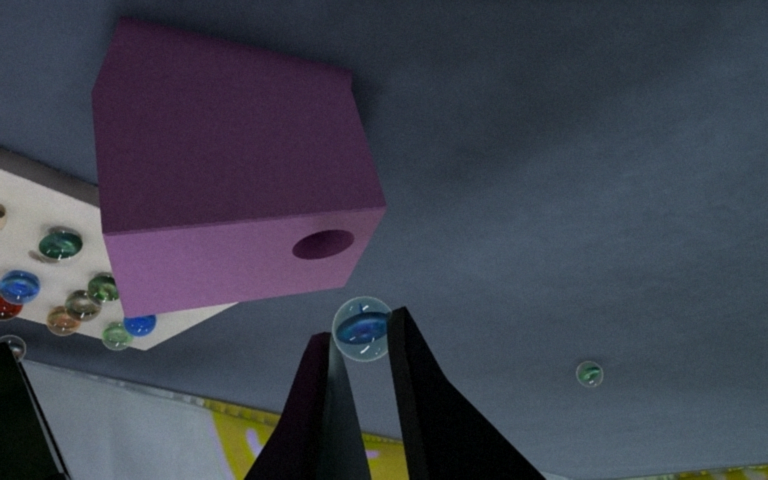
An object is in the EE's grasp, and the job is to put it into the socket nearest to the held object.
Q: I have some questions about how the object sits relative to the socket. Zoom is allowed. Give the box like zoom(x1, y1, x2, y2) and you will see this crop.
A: zoom(230, 230, 450, 450)
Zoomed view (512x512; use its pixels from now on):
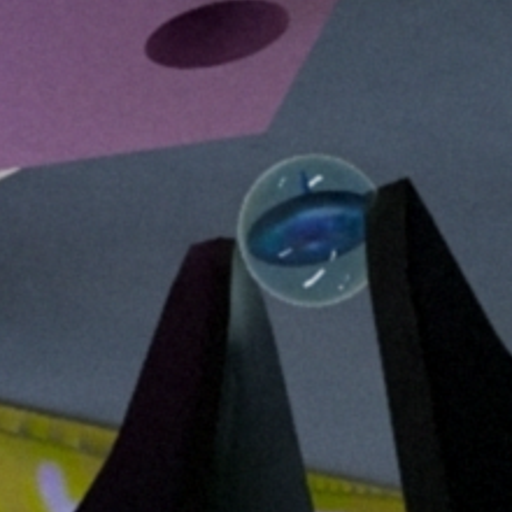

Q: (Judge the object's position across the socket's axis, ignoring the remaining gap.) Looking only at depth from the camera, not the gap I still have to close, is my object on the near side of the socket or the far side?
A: It's on the far side.

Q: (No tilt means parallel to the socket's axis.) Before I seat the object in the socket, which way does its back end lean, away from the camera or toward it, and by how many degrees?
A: Toward the camera, by 16 degrees.

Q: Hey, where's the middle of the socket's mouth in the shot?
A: [217, 35]

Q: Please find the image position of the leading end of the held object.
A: [297, 169]

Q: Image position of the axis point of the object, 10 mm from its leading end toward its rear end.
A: [320, 257]

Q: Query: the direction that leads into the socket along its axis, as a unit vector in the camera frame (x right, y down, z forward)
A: [-0.26, -0.88, 0.40]

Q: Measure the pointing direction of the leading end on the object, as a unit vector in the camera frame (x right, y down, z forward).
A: [-0.24, -0.74, 0.63]

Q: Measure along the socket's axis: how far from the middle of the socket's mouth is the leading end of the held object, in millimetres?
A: 14.5 mm

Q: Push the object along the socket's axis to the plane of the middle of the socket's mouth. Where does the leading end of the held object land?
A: [262, 37]

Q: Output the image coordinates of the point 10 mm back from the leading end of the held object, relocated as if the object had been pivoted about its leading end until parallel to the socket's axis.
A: [324, 268]
